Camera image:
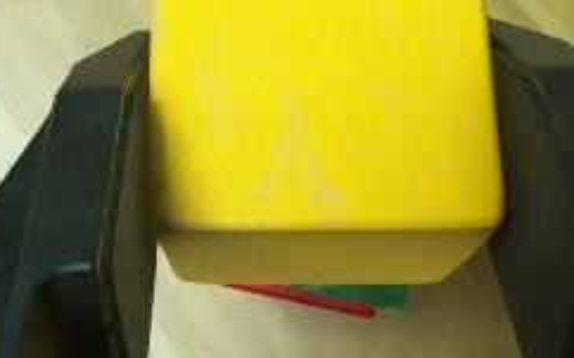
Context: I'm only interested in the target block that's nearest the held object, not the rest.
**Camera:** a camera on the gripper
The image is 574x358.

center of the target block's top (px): [323, 188]
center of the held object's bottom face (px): [303, 159]
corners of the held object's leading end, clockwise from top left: [178, 46], [421, 40], [441, 284], [176, 286]
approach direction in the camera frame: [0.09, 0.17, 0.98]
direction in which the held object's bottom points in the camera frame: [0.07, 0.32, 0.95]
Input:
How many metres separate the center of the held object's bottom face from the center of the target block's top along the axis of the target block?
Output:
Unclear when looking along the axis: about 0.026 to 0.045 m. A look from the side would help.
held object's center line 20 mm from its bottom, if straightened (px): [307, 139]
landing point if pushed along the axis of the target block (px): [298, 183]
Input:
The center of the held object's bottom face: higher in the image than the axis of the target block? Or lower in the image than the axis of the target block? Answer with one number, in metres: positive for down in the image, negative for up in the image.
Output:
-0.001
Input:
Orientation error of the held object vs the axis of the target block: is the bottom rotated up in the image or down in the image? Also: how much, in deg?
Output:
9 deg down
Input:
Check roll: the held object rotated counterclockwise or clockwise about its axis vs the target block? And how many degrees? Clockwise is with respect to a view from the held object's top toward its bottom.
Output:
13 deg counterclockwise
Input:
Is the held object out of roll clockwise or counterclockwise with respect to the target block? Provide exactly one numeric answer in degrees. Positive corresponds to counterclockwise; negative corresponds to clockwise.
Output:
13
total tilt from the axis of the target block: 9 deg
